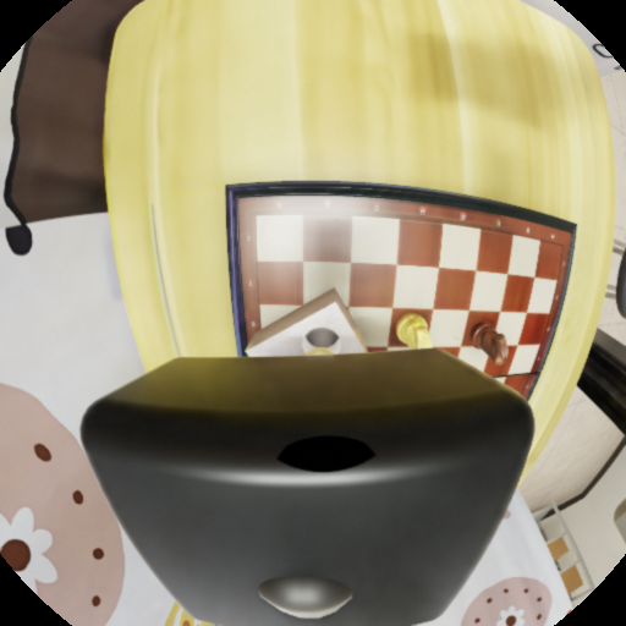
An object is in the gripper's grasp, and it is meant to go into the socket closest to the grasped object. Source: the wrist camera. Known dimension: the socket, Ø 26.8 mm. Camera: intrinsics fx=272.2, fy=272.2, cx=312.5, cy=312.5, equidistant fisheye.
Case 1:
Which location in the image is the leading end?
(320, 361)

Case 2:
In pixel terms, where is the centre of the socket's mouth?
(321, 345)

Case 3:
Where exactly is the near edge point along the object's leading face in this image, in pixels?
(321, 346)

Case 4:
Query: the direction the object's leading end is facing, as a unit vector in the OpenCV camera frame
[0.04, -0.54, 0.84]

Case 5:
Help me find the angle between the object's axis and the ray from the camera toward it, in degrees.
43 degrees

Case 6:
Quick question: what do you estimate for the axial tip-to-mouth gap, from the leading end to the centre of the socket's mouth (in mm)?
11.5 mm

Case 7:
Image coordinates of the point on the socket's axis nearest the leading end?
(321, 353)

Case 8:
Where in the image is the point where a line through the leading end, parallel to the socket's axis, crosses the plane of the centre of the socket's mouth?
(321, 352)

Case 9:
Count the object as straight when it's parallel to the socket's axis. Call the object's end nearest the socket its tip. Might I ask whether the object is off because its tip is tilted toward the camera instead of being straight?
Yes

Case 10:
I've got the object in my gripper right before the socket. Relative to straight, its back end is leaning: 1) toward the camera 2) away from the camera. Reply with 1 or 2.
2

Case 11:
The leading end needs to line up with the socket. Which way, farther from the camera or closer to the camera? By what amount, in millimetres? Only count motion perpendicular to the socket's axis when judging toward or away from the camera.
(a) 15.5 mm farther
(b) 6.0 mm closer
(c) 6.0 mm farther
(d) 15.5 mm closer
b

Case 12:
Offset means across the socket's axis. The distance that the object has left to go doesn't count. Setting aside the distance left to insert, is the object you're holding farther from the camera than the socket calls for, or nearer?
Farther
